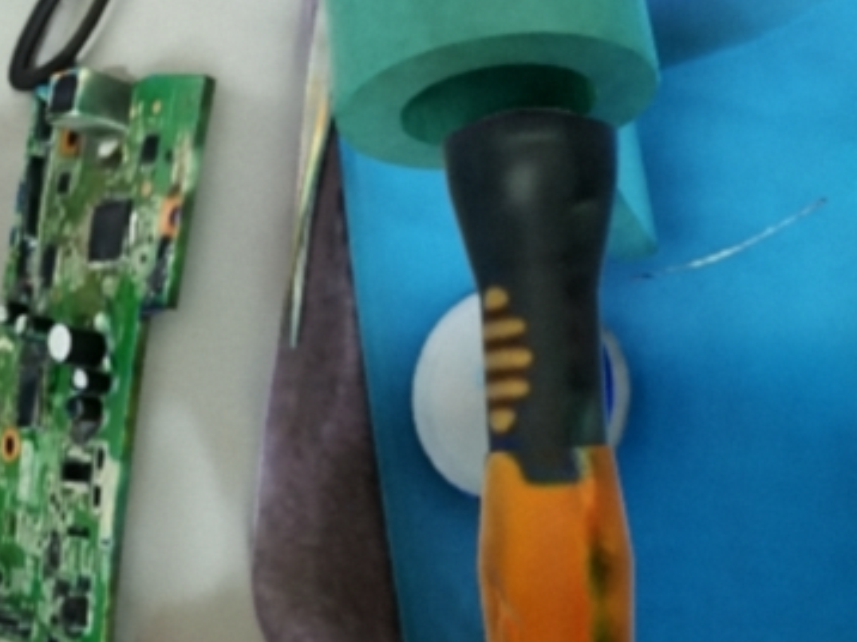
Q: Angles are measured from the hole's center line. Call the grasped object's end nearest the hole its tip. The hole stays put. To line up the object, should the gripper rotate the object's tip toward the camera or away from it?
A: Rotate the tip 6° away from the camera.
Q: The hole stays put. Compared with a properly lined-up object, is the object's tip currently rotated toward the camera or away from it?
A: The tip is rotated 6° toward the camera.
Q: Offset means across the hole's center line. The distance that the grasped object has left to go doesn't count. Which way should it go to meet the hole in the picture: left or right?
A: Left
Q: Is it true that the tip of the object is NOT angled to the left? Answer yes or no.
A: yes
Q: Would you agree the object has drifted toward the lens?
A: Yes
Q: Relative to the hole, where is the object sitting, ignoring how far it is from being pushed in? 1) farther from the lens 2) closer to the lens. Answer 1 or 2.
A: 2
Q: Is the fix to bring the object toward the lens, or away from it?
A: Away from the lens, 1 mm.
